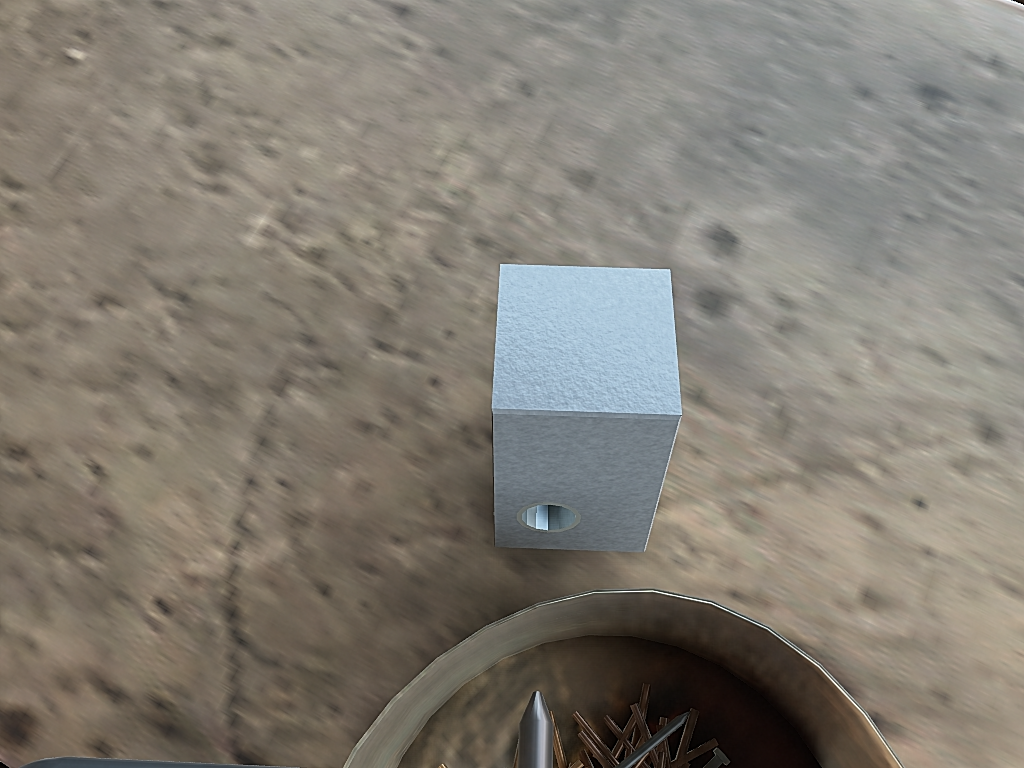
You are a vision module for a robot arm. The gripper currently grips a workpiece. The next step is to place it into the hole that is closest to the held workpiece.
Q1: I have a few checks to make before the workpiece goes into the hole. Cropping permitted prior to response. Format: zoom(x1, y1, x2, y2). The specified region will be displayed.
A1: zoom(310, 348, 730, 768)
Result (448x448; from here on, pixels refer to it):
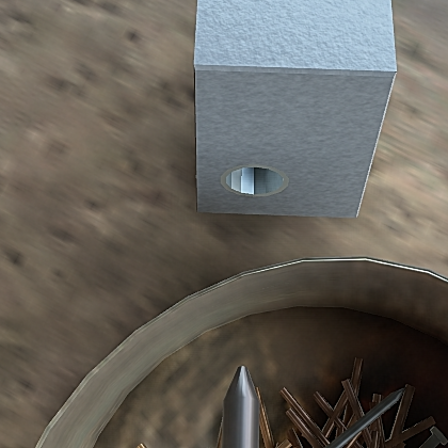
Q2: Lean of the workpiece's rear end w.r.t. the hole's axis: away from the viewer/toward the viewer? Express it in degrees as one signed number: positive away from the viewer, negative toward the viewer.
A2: -1
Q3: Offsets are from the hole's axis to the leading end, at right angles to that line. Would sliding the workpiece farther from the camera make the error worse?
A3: No
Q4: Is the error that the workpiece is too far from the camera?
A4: No
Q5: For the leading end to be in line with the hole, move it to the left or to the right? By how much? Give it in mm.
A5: right, 1.5 mm
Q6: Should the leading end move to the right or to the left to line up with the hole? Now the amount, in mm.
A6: right, 1.5 mm
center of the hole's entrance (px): (254, 180)
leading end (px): (242, 367)
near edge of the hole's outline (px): (254, 167)
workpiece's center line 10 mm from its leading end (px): (240, 430)
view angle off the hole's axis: 62°
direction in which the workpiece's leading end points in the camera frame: [0.05, -0.80, 0.60]
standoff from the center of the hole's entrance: 40.0 mm
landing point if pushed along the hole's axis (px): (247, 153)
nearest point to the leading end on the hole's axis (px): (251, 388)
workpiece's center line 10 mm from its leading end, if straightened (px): (241, 431)
